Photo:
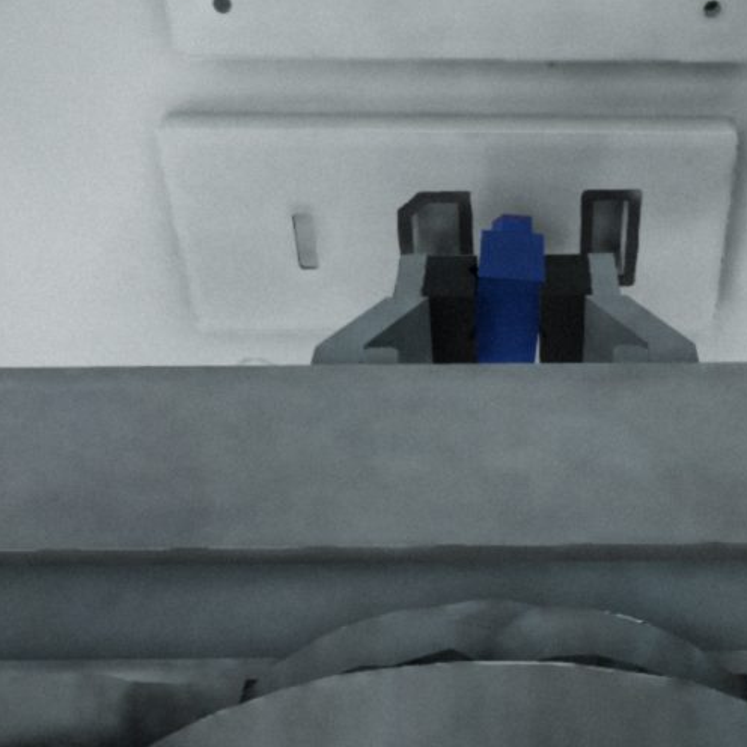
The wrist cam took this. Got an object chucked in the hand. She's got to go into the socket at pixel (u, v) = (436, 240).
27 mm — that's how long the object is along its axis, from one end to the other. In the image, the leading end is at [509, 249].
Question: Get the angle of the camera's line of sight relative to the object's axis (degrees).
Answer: 32°
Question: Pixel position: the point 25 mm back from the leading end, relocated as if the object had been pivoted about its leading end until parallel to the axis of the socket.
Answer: [507, 322]
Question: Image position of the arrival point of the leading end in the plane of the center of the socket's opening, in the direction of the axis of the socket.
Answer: [509, 233]
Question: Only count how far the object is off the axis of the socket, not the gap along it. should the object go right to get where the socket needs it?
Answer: no
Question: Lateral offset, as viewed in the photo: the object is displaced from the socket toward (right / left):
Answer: Right
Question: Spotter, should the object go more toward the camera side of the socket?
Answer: No
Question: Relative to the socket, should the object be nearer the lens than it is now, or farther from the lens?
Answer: Farther
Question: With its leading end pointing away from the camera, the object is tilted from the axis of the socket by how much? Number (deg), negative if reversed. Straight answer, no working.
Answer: 1
